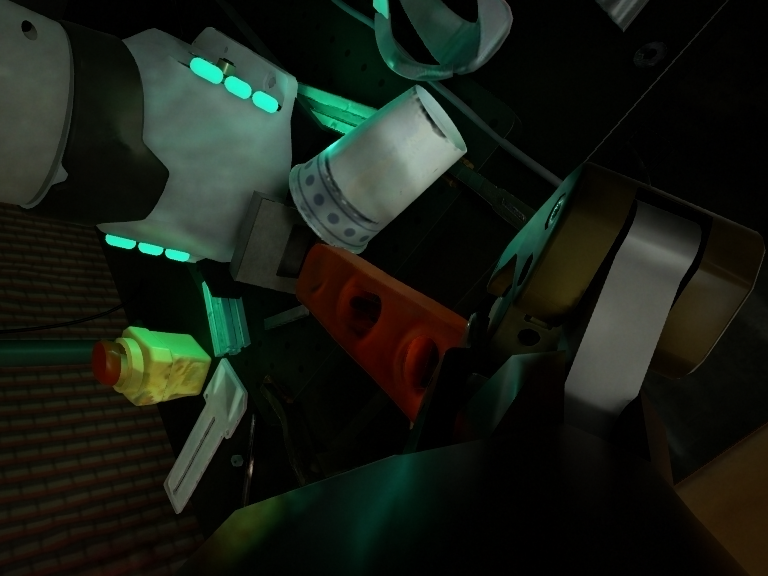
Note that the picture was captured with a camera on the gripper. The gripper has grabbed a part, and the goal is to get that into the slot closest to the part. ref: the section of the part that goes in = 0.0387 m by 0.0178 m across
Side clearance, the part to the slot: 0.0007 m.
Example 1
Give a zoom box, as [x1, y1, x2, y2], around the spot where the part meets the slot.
[230, 170, 470, 410]
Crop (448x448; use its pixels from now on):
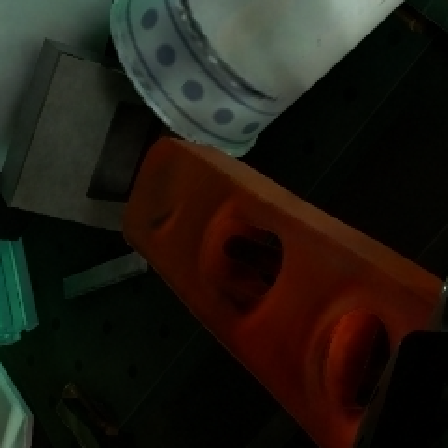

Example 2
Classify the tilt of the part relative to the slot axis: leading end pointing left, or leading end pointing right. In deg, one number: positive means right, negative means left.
-4

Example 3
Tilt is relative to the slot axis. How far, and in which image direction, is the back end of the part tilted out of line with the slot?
4° to the right

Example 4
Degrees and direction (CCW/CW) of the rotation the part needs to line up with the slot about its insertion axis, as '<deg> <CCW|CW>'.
2 CCW

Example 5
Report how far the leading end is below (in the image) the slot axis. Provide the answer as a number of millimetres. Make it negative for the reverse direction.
-0.1

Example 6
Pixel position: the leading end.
(158, 184)

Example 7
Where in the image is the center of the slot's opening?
(126, 153)

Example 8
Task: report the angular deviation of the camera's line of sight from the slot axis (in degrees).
23 deg

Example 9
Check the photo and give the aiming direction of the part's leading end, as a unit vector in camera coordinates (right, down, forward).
[-0.49, -0.33, 0.80]

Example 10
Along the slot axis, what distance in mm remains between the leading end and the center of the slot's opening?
37.6 mm

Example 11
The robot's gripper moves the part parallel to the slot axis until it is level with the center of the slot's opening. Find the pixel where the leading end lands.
(126, 153)

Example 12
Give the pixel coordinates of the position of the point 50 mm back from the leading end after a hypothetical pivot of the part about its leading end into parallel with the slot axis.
(212, 239)

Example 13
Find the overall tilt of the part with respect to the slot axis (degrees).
4 deg
